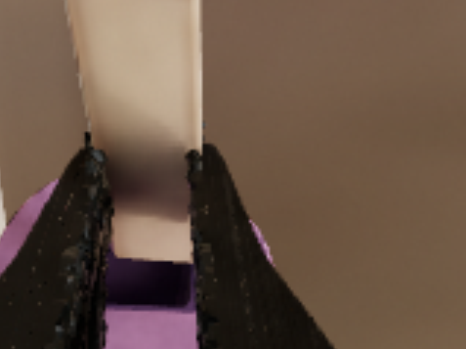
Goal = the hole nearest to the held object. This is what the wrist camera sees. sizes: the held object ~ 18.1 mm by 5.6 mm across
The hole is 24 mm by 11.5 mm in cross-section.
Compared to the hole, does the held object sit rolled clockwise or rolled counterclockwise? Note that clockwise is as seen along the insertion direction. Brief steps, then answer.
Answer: Across its leading end, its midline runs from (114, 243) to (203, 249)
Matched to the hole, that would run from (113, 247) to (203, 245)
So it's rolled about 5° clockwise
Final answer: Clockwise
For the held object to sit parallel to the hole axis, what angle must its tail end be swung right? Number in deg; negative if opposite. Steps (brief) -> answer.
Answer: Leading end at (158, 246)
50 mm back along its center line: (143, 102)
If it were straight, that would be at (182, 75)
The difference has a component of 35.3 px left
At about 6.23 px/mm, that's 35.3 / 6.23 = 5.7 mm
Its tail end leans asin(5.7 / 50) = 7° that way, so its leading end points right
Final answer: 7
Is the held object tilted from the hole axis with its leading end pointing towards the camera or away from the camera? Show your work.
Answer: Leading end at (158, 246)
50 mm back along its center line: (143, 102)
If it were straight, that would be at (182, 75)
The difference has a component of 28.4 px towards the camera
At about 4.69 px/mm, that's 28.4 / 4.69 = 6.1 mm
Its tail end leans asin(6.1 / 50) = 7° that way, so its leading end points away from the camera
Final answer: Away
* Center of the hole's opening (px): (134, 278)
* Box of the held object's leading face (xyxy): [113, 230, 204, 262]
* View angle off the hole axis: 30°
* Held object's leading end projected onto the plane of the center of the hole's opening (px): (154, 277)
